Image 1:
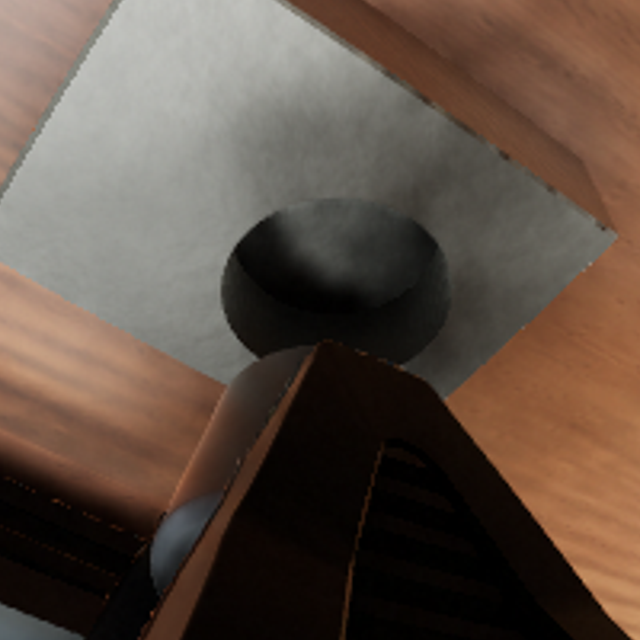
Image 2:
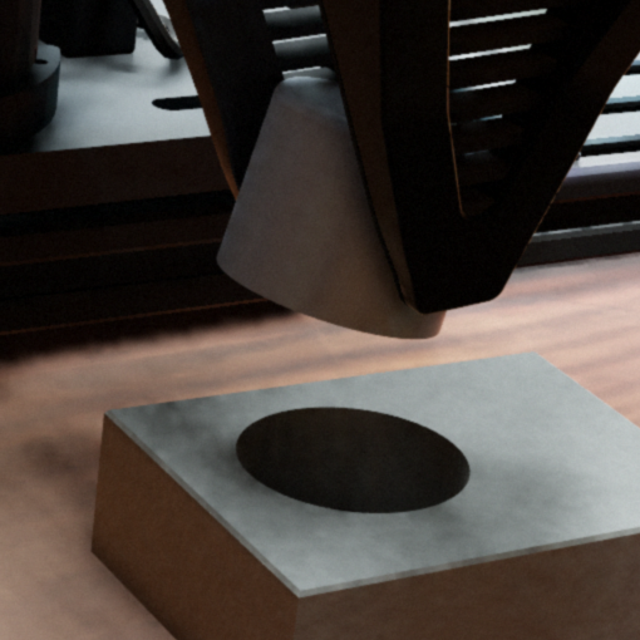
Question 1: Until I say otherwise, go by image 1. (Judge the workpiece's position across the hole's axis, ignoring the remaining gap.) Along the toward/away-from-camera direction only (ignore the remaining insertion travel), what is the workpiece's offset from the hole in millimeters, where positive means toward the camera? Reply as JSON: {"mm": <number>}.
{"mm": -7}

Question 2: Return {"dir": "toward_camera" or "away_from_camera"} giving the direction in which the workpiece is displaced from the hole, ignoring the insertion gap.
{"dir": "away_from_camera"}

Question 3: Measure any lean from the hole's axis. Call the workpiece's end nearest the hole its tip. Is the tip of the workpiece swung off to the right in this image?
Yes.

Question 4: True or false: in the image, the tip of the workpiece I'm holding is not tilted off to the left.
True

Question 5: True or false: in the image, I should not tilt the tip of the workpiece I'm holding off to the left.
False

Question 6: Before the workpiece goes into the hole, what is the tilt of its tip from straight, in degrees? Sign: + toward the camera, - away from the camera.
-8°

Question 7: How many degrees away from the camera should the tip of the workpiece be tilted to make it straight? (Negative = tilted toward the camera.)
-8°
